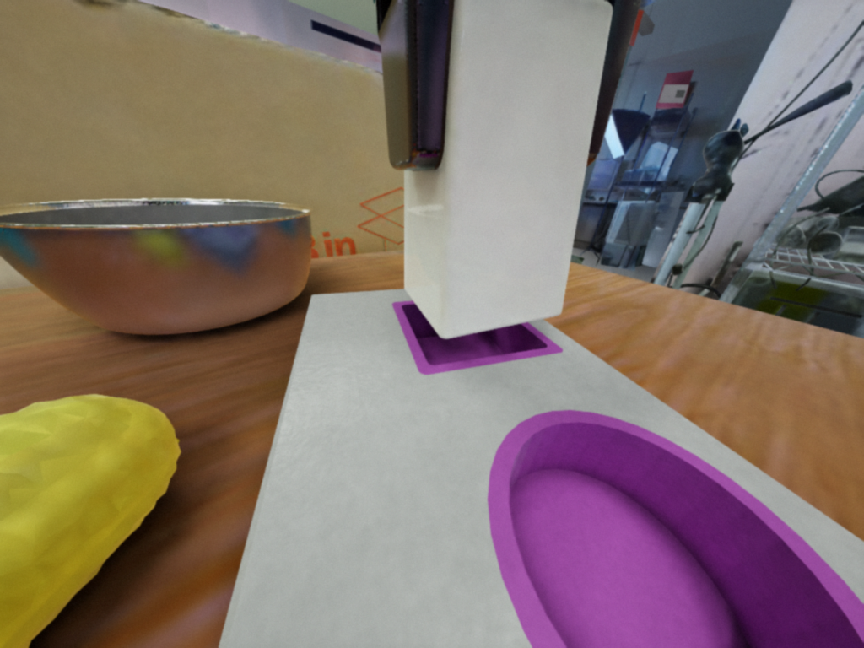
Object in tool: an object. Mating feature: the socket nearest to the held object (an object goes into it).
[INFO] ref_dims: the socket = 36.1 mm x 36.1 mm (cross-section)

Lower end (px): (473, 301)
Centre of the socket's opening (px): (466, 323)
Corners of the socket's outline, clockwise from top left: (400, 305), (488, 297), (549, 347), (429, 366)
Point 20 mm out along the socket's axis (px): (474, 262)
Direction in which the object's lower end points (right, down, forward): [0.01, 0.87, 0.49]
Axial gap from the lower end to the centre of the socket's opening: 8.9 mm
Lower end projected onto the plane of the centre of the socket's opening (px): (469, 326)
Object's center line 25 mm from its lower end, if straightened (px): (486, 210)
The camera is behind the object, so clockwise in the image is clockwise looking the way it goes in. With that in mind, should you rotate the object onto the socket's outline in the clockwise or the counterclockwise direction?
Rotate it in the clockwise direction.
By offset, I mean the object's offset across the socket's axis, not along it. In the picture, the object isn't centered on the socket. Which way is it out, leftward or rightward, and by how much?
Rightward, 1.3 mm
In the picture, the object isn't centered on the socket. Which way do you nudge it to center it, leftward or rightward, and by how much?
Leftward, 1.3 mm
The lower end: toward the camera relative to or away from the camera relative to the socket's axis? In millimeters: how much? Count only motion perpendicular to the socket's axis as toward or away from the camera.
1.8 mm toward
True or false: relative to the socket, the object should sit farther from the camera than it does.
True
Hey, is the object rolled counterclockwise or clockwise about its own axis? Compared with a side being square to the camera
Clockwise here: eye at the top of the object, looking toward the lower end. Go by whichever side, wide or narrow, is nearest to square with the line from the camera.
Counterclockwise
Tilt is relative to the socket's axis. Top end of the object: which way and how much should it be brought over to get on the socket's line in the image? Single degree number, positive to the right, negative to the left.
4°
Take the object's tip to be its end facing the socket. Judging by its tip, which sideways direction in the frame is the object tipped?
Right
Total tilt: 4 degrees
